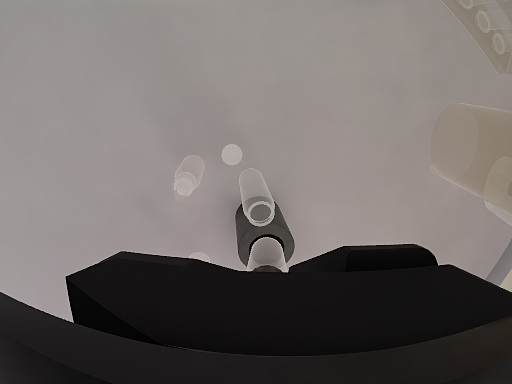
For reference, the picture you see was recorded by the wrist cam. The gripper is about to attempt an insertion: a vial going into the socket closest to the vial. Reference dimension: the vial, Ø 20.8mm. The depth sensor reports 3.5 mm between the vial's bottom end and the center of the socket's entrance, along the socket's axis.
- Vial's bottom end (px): (266, 252)
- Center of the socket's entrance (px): (266, 249)
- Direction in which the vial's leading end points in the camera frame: [0.04, -0.03, 1.00]
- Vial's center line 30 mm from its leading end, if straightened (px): (274, 281)

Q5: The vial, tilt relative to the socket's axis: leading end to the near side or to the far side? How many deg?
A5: Far side, 20°

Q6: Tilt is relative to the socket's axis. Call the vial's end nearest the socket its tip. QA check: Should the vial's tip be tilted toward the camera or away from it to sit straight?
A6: The tip should be tilted 20° toward the camera.

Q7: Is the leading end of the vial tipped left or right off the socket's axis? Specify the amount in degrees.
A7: Right, 4°

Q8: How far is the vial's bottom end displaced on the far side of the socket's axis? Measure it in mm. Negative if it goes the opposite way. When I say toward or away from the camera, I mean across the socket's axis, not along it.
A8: -0.5
